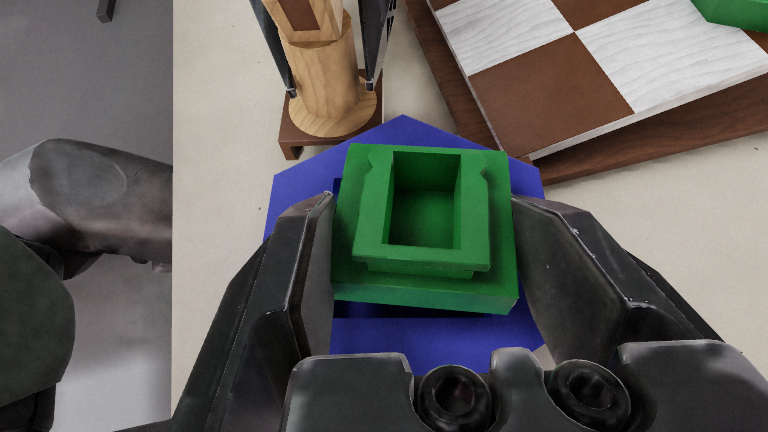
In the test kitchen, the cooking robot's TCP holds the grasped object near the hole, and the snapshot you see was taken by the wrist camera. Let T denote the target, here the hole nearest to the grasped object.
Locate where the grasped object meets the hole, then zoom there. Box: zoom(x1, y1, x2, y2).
zoom(220, 70, 580, 430)
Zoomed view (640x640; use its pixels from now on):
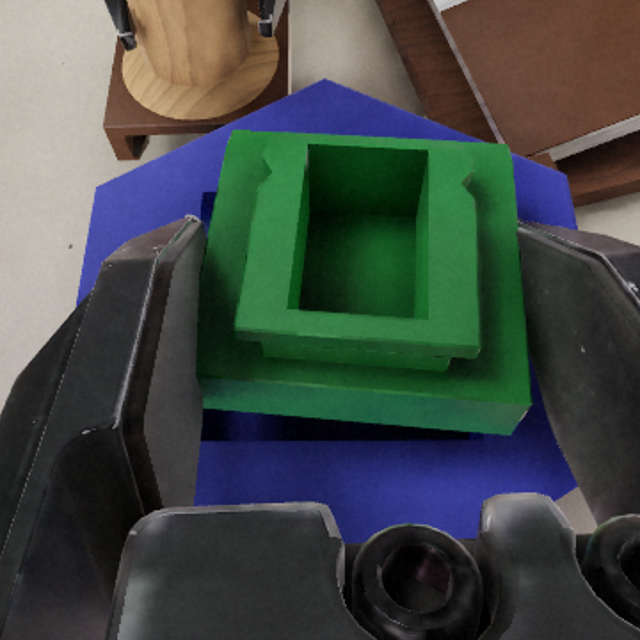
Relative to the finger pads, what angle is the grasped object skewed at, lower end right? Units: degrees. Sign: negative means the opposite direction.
0
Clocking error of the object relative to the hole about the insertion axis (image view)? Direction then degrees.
CW 5 deg
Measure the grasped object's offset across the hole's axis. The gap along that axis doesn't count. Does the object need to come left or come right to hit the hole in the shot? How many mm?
Left, 4.7 mm
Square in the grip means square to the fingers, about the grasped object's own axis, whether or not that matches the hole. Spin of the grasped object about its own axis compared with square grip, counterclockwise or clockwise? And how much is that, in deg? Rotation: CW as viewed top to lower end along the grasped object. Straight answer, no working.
clockwise, 8°
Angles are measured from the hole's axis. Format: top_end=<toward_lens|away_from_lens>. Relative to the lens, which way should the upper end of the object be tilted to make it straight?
top_end=toward_lens
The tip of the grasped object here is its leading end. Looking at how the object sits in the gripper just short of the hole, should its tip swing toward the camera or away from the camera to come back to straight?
Its tip should swing 4° away from the camera.
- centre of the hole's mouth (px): (328, 302)
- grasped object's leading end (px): (357, 285)
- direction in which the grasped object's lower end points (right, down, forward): [0.04, 0.54, 0.84]
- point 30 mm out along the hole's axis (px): (325, 206)
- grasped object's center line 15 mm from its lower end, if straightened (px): (360, 237)
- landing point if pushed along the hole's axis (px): (356, 302)
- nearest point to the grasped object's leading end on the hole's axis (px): (328, 285)
